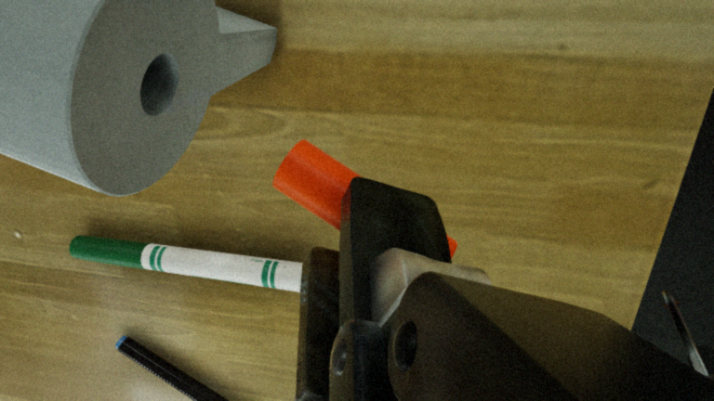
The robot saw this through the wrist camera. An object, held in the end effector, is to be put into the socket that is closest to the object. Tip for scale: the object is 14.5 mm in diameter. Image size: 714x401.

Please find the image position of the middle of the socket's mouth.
(160, 85)
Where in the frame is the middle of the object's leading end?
(289, 163)
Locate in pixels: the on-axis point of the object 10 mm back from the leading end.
(321, 184)
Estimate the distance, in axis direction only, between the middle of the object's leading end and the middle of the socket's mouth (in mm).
40.2
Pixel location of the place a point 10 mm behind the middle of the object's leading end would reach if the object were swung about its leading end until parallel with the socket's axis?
(325, 176)
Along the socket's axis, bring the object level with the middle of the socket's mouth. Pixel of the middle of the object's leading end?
(145, 108)
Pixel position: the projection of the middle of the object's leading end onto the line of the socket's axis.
(301, 137)
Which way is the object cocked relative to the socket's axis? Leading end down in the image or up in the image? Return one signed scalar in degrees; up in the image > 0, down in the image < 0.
13
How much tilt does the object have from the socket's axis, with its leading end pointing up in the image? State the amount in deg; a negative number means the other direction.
13
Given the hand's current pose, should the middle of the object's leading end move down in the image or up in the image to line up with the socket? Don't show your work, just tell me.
Up
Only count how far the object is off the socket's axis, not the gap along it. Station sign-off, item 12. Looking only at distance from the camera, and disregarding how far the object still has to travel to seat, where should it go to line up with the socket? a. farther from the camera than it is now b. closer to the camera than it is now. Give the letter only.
a
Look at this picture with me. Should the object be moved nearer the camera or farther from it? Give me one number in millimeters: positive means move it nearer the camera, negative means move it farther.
-3.3 mm
